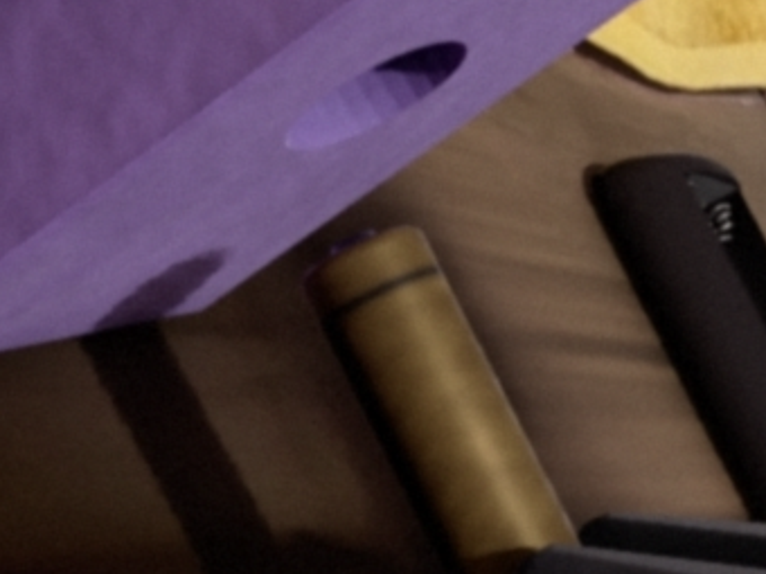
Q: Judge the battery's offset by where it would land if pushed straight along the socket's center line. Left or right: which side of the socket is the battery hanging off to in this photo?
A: left
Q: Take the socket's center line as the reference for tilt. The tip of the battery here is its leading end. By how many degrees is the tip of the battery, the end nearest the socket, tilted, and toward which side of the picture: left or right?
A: 4° to the right
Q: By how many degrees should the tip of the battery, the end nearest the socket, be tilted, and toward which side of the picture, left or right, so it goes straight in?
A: 4° to the left
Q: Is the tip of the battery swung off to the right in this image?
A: Yes.
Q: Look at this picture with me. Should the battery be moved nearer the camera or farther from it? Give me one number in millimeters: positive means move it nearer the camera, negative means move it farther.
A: +7.0 mm
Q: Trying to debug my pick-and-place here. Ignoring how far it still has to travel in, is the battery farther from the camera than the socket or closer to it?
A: Farther
